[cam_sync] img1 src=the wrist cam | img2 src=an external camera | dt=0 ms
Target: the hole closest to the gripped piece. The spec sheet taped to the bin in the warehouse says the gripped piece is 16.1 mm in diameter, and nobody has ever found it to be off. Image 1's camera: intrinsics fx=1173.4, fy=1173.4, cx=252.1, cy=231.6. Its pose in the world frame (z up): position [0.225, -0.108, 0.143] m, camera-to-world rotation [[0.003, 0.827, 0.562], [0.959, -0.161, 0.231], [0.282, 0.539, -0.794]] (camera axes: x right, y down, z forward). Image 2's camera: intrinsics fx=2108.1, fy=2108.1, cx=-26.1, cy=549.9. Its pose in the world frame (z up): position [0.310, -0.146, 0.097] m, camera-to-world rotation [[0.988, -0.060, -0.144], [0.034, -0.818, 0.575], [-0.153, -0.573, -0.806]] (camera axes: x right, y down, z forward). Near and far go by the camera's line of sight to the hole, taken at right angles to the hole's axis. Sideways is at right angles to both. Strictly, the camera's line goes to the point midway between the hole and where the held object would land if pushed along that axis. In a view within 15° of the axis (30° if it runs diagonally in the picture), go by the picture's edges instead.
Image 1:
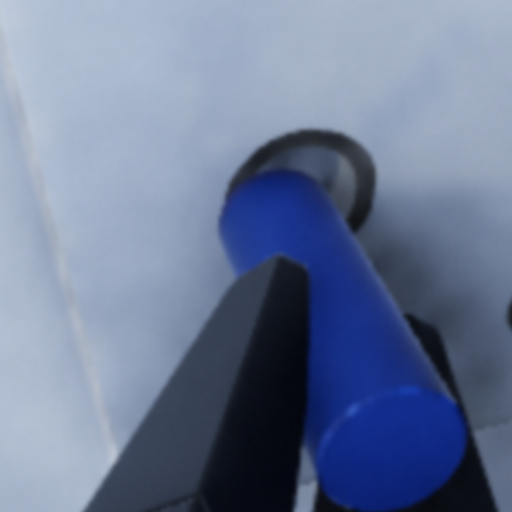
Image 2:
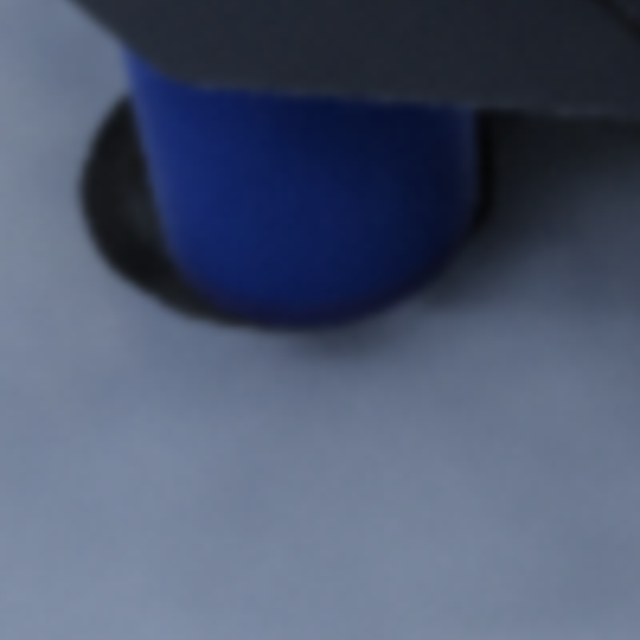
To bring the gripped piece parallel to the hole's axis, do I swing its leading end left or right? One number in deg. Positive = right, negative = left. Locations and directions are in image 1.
-1
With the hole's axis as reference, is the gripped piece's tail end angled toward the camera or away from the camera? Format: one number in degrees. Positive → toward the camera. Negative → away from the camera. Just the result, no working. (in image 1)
+5
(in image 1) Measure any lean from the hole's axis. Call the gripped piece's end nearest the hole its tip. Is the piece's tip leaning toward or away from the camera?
It's leaning away from the camera.
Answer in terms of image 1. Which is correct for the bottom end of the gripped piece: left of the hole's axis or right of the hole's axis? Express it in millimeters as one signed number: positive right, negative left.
-4.3
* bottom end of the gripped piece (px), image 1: (275, 220)
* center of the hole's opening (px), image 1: (300, 201)
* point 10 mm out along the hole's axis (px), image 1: (324, 240)
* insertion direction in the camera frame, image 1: [-0.28, -0.54, 0.79]
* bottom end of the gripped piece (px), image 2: (318, 208)
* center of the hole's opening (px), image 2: (286, 174)
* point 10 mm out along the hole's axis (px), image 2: (279, 30)
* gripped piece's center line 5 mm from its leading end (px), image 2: (309, 143)
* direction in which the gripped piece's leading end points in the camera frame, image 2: [0.23, 0.52, 0.83]
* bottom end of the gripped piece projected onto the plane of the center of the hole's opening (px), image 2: (318, 227)
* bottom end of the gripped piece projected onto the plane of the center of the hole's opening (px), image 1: (272, 214)
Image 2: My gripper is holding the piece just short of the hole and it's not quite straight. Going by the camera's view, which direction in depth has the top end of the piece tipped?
Toward the camera
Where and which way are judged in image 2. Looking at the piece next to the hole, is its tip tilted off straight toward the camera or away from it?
Its tip is tilted off away from the camera.
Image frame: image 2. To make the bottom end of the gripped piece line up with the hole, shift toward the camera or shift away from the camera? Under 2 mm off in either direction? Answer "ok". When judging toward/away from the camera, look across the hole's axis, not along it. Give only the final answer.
away
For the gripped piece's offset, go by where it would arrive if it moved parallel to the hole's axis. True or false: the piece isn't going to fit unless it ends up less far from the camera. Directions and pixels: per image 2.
False
